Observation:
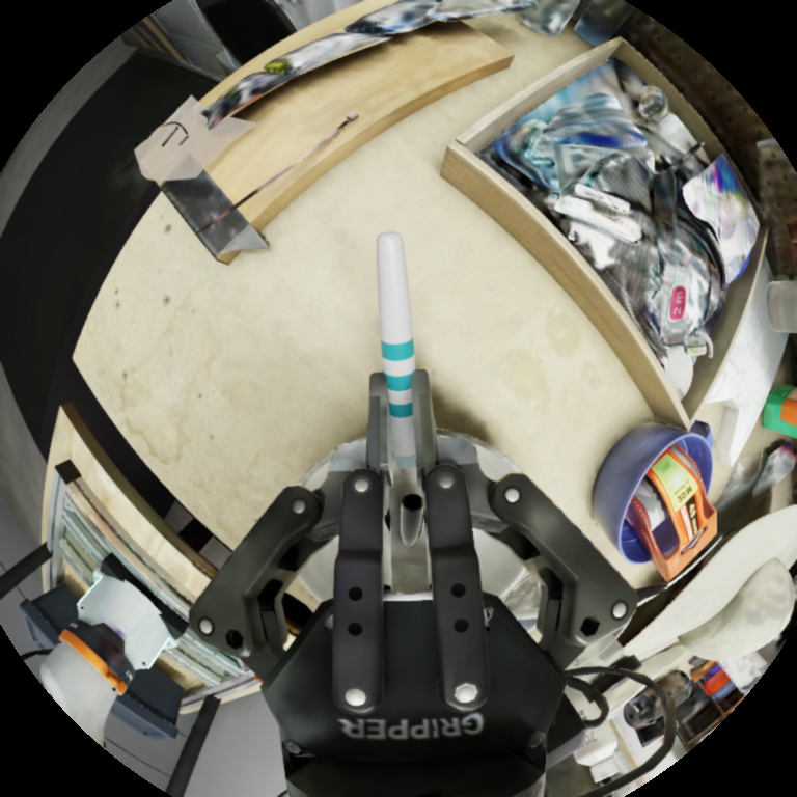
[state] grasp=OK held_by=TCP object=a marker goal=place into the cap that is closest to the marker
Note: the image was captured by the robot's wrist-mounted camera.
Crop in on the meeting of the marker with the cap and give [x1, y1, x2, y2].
[350, 400, 490, 540]
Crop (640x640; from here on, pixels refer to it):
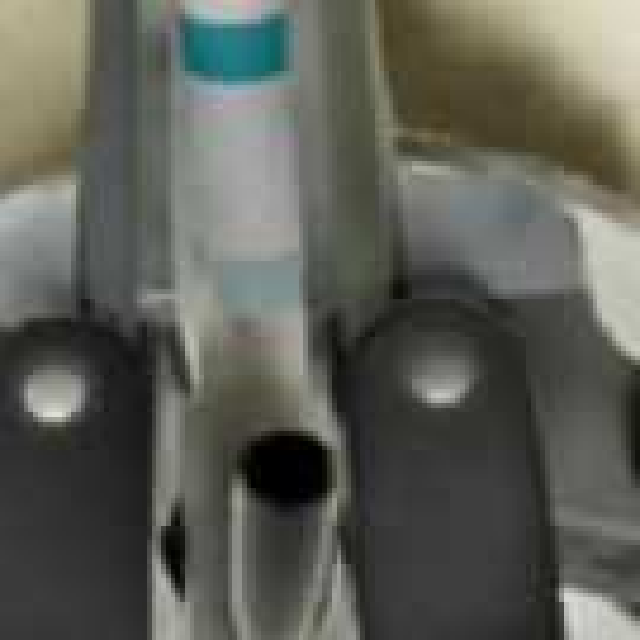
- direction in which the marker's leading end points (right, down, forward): [0.07, 0.80, 0.60]

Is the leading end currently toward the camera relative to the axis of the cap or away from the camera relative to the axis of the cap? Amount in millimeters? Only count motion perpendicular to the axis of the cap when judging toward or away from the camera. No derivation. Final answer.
3.3 mm toward

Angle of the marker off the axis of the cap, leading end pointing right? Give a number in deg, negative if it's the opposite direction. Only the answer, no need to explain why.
+5

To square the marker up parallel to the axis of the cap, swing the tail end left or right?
right
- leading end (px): [260, 326]
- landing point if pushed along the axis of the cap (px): [251, 487]
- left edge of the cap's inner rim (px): [243, 464]
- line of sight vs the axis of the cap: 34 deg
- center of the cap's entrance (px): [288, 467]
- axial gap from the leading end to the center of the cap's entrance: 30.4 mm
